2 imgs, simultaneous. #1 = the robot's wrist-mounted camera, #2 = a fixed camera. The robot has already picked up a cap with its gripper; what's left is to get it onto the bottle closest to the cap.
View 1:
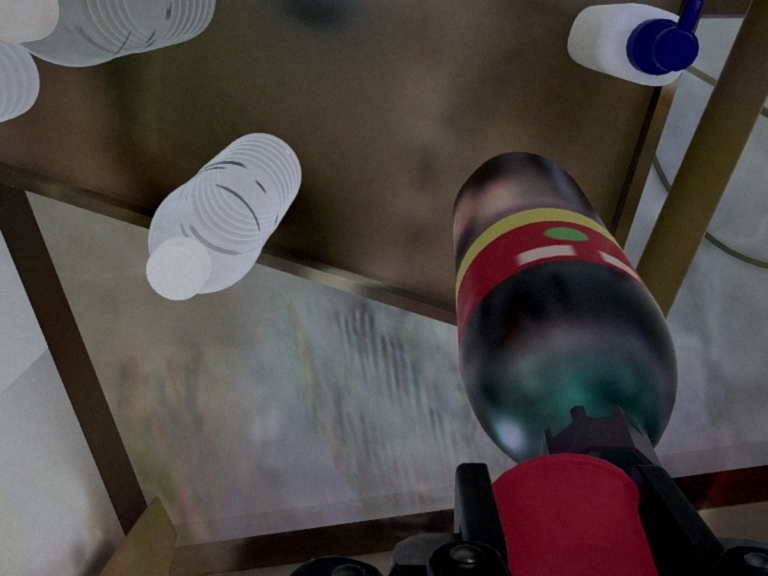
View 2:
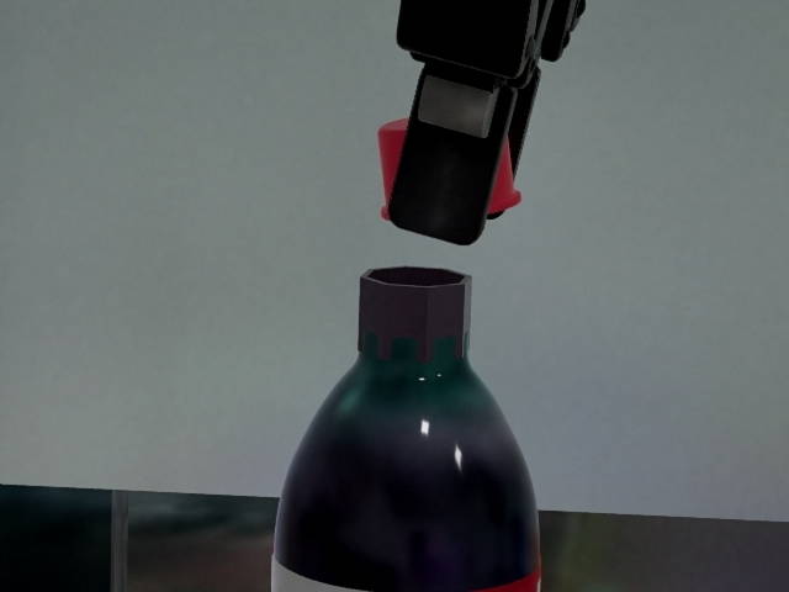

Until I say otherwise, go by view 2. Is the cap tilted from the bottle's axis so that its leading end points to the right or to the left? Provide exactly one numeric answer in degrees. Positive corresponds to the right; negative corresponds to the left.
9

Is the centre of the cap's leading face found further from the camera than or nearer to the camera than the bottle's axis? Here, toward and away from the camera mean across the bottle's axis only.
further

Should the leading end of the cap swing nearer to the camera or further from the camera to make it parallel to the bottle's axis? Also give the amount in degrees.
further, 1°

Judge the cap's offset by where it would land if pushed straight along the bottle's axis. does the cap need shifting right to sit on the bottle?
no

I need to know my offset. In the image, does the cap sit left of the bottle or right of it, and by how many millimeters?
Right of it, 7.4 mm
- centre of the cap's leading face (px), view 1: x=559, y=511
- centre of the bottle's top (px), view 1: x=607, y=492
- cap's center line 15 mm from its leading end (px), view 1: x=571, y=572
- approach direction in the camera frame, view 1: [0.06, -0.37, 0.93]
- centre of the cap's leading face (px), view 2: x=451, y=209
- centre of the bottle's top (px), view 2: x=416, y=275
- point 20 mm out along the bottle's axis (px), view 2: x=420, y=189
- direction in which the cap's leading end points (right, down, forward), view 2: [0.12, 0.98, 0.19]
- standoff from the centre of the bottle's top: 13.7 mm
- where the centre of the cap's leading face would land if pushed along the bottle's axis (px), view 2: x=449, y=267
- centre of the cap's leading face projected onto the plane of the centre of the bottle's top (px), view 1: x=550, y=472
